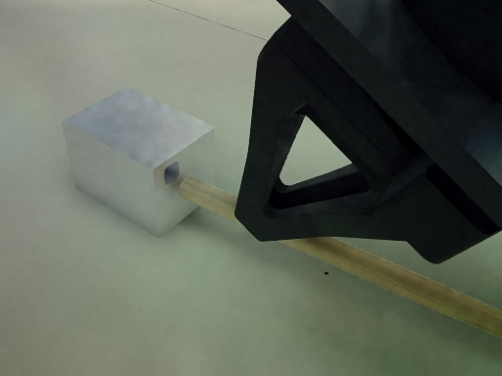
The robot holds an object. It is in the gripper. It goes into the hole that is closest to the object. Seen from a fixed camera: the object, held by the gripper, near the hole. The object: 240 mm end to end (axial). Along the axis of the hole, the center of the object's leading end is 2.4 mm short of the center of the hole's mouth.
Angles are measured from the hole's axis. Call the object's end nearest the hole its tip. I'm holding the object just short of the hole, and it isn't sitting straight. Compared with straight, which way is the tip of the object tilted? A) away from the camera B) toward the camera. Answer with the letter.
B
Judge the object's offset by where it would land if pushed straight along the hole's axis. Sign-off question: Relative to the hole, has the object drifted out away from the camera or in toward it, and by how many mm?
Out away from the camera, 8 mm
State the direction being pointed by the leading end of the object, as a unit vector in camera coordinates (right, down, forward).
[-0.87, -0.37, 0.32]
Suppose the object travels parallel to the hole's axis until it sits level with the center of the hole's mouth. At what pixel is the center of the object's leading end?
(179, 183)
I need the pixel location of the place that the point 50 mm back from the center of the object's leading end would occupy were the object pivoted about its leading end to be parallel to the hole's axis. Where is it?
(293, 244)
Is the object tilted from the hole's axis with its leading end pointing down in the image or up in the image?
down
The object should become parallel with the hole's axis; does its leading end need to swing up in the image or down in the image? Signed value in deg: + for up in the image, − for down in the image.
4
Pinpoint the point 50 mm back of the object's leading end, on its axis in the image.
(301, 237)
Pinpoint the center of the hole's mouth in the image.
(171, 173)
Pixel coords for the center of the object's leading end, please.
(184, 186)
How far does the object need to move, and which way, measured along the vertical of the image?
2 mm toward the top
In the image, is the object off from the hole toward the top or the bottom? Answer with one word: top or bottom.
bottom
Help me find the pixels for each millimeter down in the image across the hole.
2.7
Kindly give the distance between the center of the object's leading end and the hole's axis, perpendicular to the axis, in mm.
9 mm
